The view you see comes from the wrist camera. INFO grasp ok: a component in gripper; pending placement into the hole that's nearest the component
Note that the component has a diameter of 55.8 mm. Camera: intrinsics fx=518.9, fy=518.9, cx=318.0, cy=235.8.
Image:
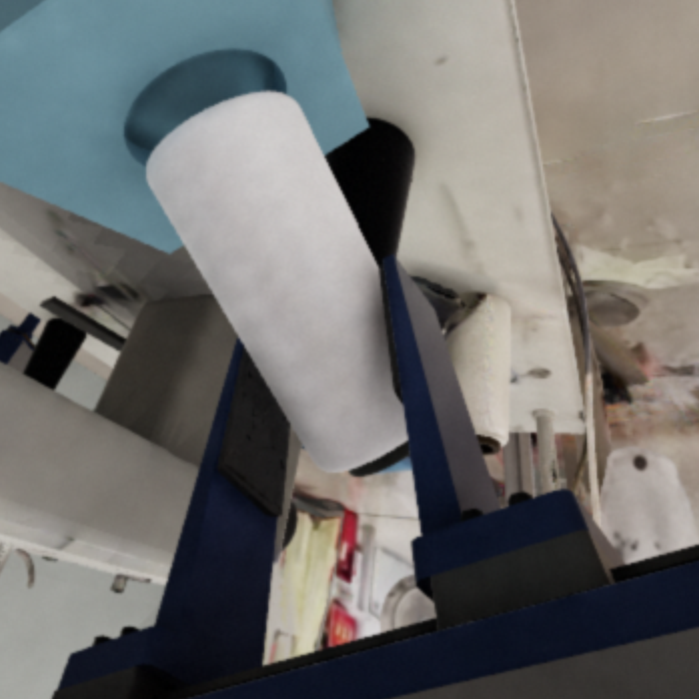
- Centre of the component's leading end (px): (220,136)
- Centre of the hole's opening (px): (210,118)
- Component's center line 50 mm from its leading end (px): (291,267)
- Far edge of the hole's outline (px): (232,159)
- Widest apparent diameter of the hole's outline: 172 px
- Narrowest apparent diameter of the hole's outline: 111 px
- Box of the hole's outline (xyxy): [123, 48, 286, 173]
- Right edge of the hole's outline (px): (285,80)
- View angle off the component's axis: 68.0°
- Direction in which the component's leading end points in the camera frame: [-0.48, -0.87, 0.13]
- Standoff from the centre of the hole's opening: 8.4 mm
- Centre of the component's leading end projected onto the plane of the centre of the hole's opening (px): (210,118)
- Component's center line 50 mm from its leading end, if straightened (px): (286,260)
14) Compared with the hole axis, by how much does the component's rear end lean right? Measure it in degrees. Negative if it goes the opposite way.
0.3
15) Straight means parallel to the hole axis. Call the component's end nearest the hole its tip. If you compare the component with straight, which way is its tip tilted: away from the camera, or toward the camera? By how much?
Toward the camera, 13.3 degrees
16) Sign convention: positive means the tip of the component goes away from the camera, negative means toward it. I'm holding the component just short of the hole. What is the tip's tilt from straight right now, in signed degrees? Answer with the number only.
-13.3
